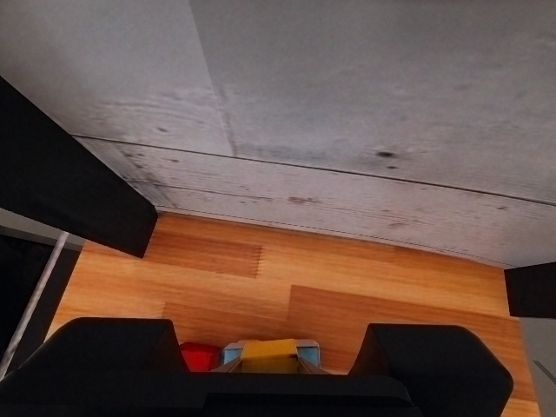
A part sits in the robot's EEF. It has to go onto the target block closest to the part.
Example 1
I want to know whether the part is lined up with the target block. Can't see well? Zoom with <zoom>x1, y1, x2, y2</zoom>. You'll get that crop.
<zoom>190, 247, 360, 417</zoom>
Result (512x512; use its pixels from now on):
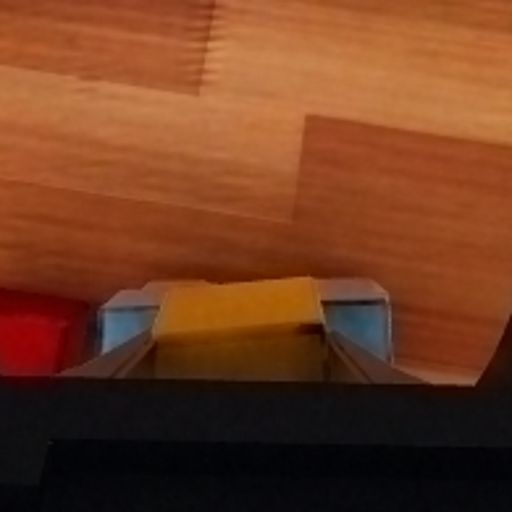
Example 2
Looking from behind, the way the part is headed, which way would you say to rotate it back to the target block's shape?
Clockwise.
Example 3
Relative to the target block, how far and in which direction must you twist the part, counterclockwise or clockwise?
Twist it 3° clockwise.
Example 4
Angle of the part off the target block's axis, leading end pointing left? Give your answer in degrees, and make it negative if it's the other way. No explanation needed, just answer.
-1
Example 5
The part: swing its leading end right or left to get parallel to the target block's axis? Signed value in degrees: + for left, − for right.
1
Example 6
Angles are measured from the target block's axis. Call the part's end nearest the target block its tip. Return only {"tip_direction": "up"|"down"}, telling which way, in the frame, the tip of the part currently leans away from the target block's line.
{"tip_direction": "up"}
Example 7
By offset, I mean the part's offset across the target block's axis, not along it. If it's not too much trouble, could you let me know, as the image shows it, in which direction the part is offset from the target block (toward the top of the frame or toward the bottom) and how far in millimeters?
Toward the top of the frame, 4.8 mm
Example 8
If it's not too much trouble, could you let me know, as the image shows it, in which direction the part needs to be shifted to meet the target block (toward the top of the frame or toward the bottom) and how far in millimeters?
Toward the bottom of the frame, 4.8 mm
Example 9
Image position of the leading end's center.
[246, 360]
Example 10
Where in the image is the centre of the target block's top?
[244, 383]
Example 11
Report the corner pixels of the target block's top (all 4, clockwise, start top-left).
[96, 307], [388, 297], [400, 462], [90, 474]
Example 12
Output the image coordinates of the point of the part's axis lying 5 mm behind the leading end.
[246, 370]
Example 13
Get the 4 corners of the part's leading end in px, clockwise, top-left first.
[166, 287], [315, 273], [329, 435], [175, 450]
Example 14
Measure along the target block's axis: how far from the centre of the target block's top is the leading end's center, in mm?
Unclear from nearly end-on: probably 0 to 17 mm. A side view would settle it.
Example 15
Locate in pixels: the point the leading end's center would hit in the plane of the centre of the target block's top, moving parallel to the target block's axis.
[246, 355]
